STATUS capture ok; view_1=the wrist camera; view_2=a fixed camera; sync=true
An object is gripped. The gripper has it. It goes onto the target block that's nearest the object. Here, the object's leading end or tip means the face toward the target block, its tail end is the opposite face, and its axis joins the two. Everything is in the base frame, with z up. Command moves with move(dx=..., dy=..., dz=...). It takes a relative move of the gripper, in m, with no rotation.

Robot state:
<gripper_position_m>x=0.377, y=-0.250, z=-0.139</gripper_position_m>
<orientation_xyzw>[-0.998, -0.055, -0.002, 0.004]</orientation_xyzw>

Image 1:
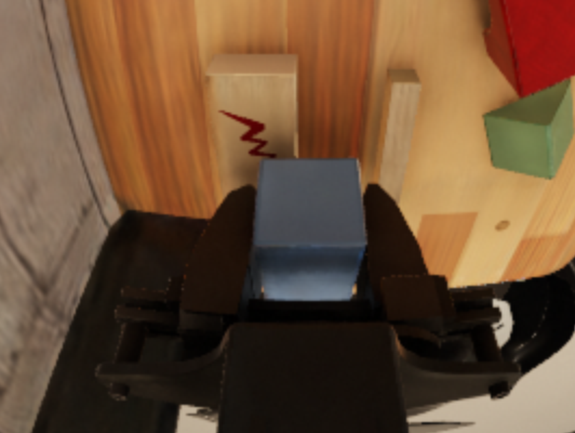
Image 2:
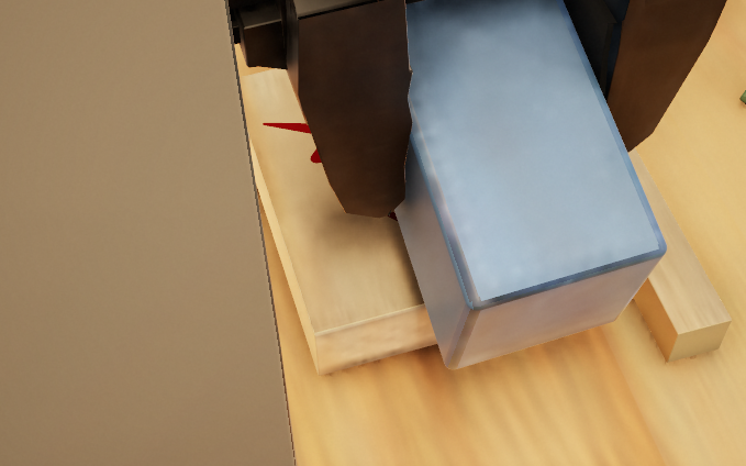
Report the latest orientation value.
[-0.998, -0.055, -0.002, 0.004]
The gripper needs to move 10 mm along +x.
move(dx=0.010, dy=0.000, dz=0.000)
